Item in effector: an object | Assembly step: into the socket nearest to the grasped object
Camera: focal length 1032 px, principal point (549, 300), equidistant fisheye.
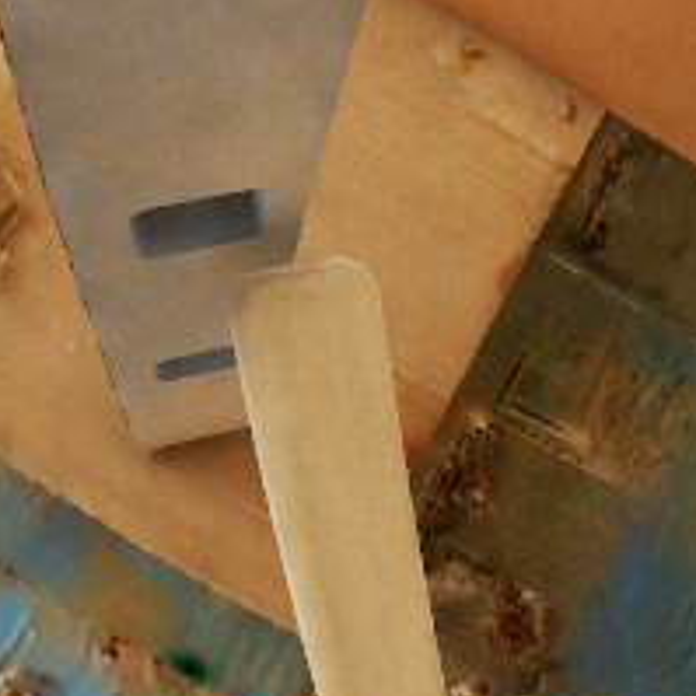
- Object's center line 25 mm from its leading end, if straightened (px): (341, 444)
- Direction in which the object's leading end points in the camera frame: [-0.11, -0.96, -0.24]
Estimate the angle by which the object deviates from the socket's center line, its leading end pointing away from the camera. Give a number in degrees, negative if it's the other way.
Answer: -28
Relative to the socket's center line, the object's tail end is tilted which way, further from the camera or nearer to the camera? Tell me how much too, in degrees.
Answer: 28° further
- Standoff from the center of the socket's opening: 9.2 mm
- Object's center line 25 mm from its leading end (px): (326, 439)
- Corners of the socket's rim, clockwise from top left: (126, 213), (277, 184), (267, 235), (134, 262)
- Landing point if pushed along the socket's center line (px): (280, 210)
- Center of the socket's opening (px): (201, 225)
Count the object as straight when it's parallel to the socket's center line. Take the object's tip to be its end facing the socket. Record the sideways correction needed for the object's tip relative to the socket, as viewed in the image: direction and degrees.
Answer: Left, 3°
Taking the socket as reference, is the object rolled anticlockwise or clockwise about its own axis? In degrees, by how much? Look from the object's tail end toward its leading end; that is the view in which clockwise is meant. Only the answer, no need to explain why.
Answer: 3° clockwise
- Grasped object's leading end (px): (295, 270)
